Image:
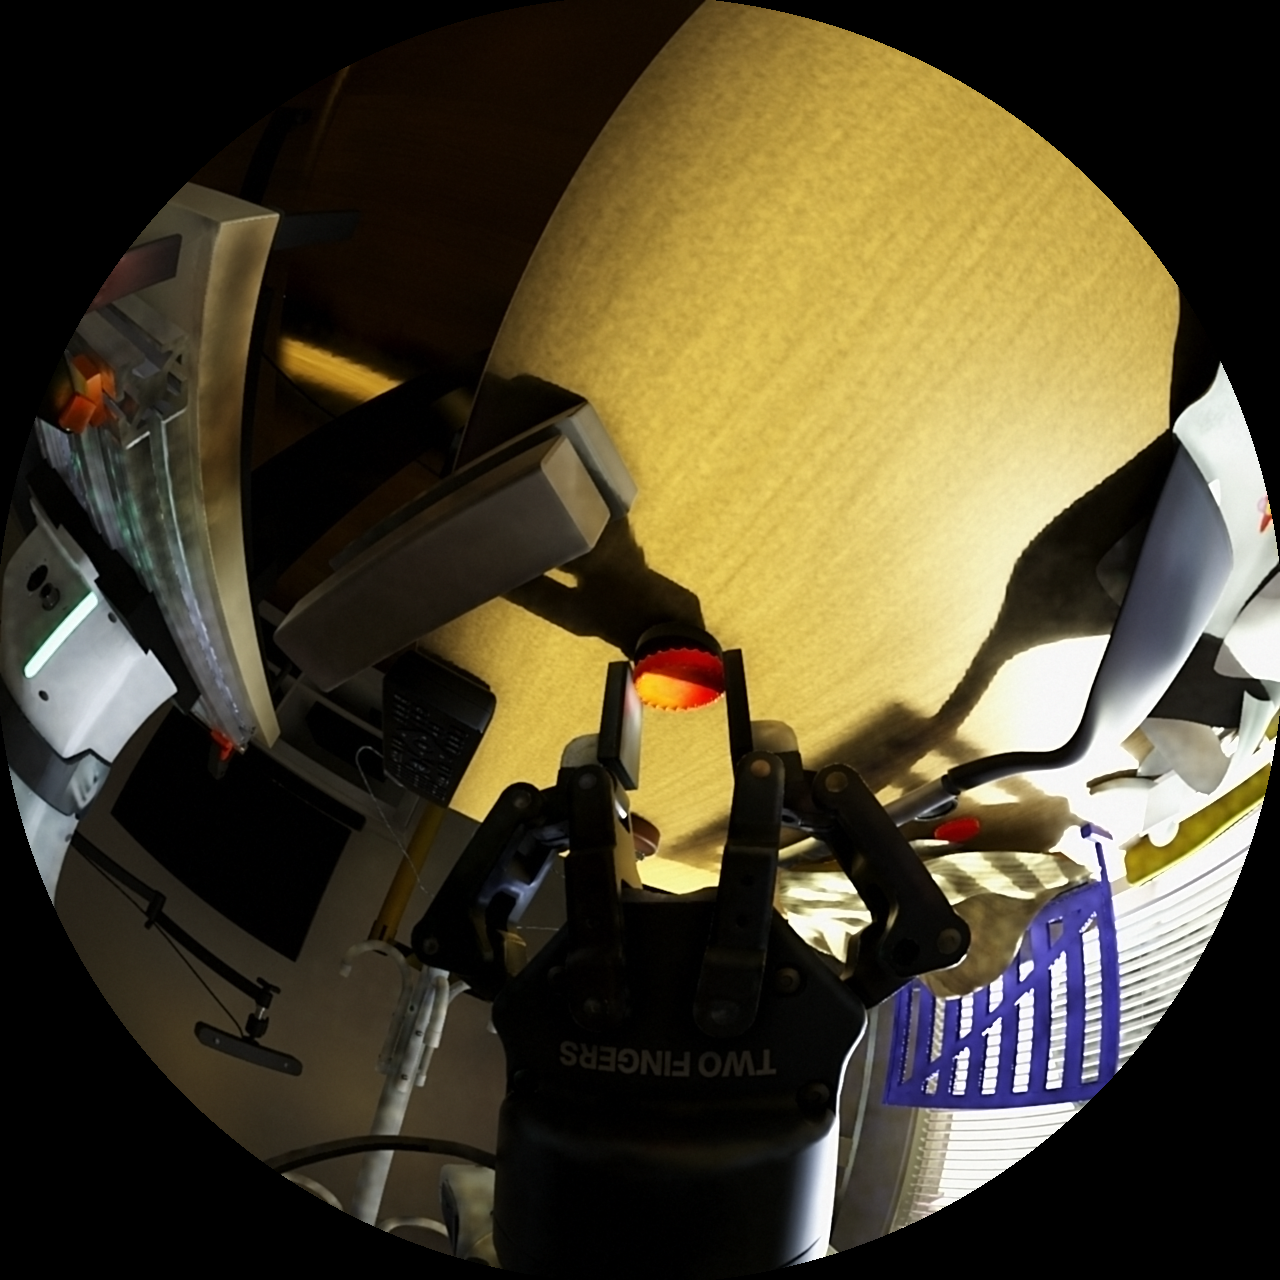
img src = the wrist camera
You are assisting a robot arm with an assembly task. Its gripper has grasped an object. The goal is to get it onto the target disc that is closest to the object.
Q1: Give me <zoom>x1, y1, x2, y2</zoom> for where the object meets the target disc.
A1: <zoom>590, 550, 790, 750</zoom>
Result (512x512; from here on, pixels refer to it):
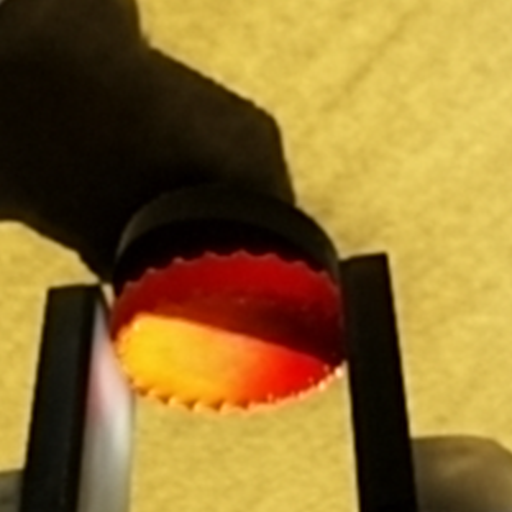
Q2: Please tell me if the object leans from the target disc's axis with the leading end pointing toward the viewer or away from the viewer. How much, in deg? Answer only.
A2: toward, 8.3°
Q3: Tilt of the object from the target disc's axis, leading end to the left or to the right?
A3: left
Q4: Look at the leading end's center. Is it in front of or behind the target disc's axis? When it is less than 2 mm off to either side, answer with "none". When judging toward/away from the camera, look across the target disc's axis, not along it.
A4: in front
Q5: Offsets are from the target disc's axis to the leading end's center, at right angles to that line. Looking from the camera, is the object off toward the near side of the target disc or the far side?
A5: Near side
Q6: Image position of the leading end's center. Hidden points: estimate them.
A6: [228, 316]
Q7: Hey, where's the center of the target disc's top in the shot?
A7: [224, 301]
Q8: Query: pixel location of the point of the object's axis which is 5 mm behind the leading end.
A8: [230, 349]
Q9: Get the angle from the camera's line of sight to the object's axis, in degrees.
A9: 58.7°
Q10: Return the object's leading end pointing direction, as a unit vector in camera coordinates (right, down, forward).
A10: [0.01, -0.81, 0.58]
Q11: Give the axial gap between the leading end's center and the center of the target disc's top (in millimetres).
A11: 6.2 mm
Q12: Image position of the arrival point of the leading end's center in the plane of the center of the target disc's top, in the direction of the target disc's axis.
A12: [234, 282]
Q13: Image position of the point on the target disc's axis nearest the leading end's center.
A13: [217, 335]
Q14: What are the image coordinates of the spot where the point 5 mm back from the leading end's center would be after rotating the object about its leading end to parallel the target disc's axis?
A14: [223, 345]
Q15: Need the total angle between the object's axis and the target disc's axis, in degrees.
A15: 14.0°
